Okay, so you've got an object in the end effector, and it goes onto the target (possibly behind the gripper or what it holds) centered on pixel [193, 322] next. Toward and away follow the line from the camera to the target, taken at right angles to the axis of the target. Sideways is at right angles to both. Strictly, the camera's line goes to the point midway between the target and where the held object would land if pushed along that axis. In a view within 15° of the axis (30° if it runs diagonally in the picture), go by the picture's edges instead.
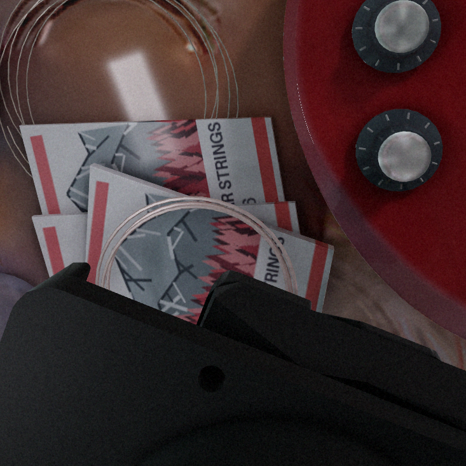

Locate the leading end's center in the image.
(193, 293)
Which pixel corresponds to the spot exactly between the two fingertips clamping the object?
(283, 323)
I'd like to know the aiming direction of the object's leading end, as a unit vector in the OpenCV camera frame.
[0.09, -0.15, 0.98]
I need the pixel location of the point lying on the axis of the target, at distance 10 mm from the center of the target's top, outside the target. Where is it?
(188, 335)
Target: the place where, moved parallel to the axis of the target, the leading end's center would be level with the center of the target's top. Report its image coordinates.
(207, 263)
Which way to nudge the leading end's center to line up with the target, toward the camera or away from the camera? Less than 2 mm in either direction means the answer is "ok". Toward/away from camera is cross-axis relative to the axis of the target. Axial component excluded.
Away
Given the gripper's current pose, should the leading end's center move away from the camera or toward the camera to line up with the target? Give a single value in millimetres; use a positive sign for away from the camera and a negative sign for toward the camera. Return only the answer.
25.2
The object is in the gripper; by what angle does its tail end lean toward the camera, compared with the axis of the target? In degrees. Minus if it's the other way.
1.2
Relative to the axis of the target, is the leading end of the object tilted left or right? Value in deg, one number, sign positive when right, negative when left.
0.7
